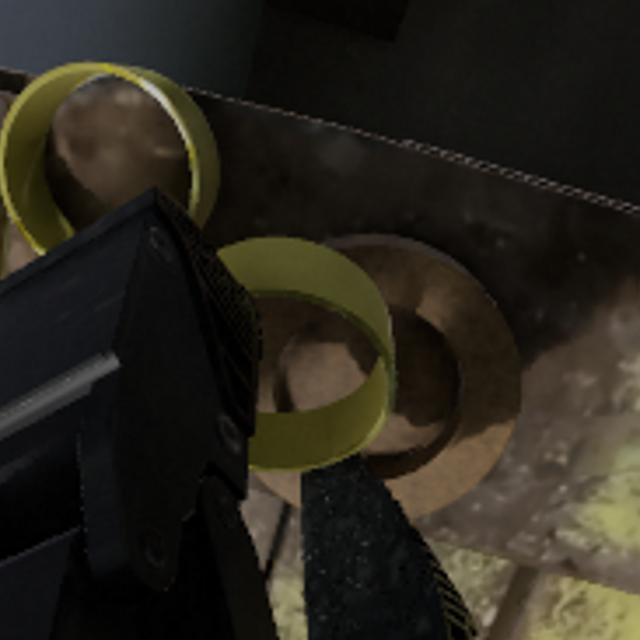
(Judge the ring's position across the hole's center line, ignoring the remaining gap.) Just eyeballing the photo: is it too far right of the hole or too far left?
It's too far left.
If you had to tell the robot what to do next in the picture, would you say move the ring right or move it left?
I'd say move it right.
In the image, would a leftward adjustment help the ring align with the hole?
No
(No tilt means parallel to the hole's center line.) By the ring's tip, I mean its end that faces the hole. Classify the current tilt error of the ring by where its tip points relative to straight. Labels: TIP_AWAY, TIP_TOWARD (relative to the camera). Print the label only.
TIP_TOWARD
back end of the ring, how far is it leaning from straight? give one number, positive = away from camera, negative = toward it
+19°
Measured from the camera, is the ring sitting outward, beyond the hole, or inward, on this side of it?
Inward
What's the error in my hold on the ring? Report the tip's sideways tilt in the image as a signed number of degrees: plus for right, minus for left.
-4°
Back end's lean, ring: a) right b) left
a
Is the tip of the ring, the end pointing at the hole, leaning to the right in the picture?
No
